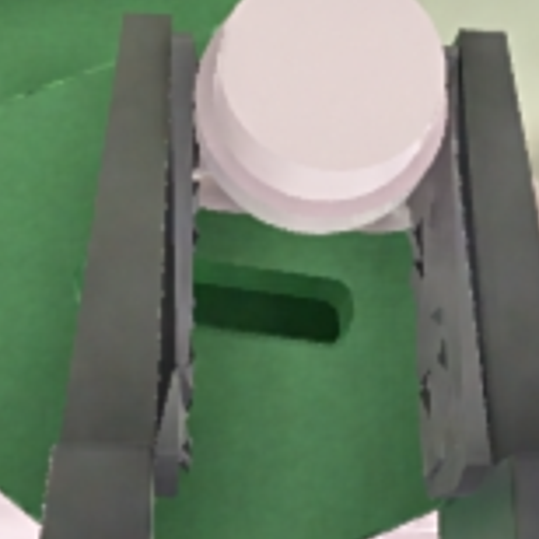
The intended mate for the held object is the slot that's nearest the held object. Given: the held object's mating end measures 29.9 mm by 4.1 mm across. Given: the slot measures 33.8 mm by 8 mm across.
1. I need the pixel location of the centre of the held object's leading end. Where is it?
(284, 208)
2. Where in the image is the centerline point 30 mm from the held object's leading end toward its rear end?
(318, 107)
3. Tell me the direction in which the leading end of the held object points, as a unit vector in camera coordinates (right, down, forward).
[-0.07, 0.32, 0.94]
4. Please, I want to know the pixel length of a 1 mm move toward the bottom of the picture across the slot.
8.2
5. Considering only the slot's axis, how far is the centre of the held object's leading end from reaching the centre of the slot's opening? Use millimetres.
Hard to tell from nearly end-on: roughly 0 to 13 mm. A look from the side would settle it.
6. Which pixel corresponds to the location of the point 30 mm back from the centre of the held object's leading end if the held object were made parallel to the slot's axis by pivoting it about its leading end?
(315, 112)
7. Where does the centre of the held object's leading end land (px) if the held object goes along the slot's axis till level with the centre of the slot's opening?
(276, 232)
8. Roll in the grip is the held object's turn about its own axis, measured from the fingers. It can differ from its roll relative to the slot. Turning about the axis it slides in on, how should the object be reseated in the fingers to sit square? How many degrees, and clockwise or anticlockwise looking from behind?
7 degrees anticlockwise
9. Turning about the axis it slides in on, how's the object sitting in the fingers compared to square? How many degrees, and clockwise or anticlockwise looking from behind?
7 degrees clockwise
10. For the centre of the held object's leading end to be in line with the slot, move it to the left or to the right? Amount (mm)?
Left, 7.5 mm
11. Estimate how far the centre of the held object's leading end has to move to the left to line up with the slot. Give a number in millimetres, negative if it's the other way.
7.5
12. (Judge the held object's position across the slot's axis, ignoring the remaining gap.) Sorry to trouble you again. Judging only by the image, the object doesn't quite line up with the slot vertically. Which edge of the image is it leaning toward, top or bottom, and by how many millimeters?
Top, 7.8 mm
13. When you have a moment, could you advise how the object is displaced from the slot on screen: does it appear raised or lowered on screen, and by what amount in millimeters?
Raised, 7.8 mm
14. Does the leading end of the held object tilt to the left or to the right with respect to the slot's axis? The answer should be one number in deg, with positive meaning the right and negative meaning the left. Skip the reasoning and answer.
0
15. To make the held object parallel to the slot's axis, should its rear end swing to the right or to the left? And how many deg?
0°
